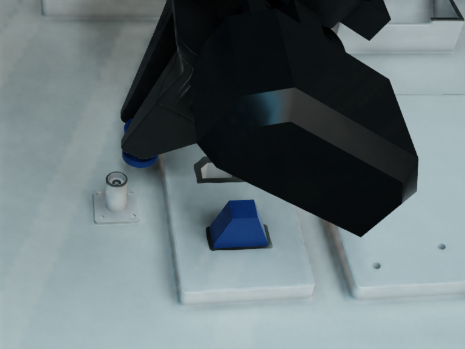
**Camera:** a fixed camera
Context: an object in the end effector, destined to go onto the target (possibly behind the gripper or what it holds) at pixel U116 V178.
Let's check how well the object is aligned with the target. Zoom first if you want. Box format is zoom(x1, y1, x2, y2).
zoom(90, 120, 190, 220)
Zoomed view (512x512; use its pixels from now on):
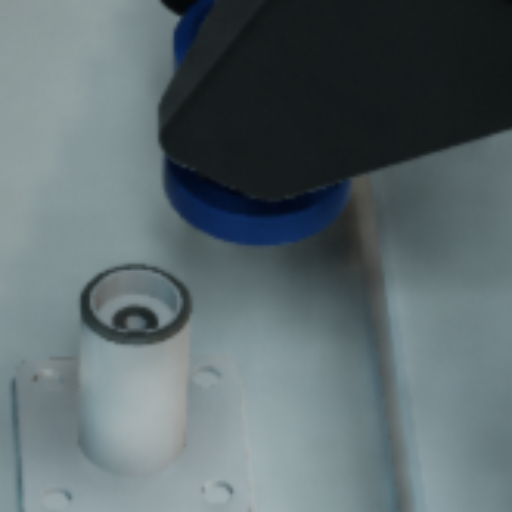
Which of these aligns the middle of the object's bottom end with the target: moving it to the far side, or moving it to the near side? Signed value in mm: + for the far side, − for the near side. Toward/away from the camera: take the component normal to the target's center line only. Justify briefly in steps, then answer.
Lower end at (256, 184), target at (135, 300)
Gap along the axis ≈ 4.8 mm
Pushed straight on, it lands at (254, 228)
Its miss has a component of 77.3 px to the far side
Scale that way ≈ 9.22 px/mm
Offset = 77.3 / 9.22 = 8.4 mm
Answer: -8.4
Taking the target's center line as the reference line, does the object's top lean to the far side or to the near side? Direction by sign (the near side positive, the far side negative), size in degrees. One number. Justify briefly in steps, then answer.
Lower end at (256, 184)
10 mm back along its center line: (261, 87)
If it were straight, that would be at (262, 87)
The difference has a component of 0.4 px to the far side
At about 9.03 px/mm, that's 0.4 / 9.03 = 0.0 mm
Its top leans asin(0.0 / 10) = 0° that way
Answer: 0
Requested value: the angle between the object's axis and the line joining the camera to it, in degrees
46
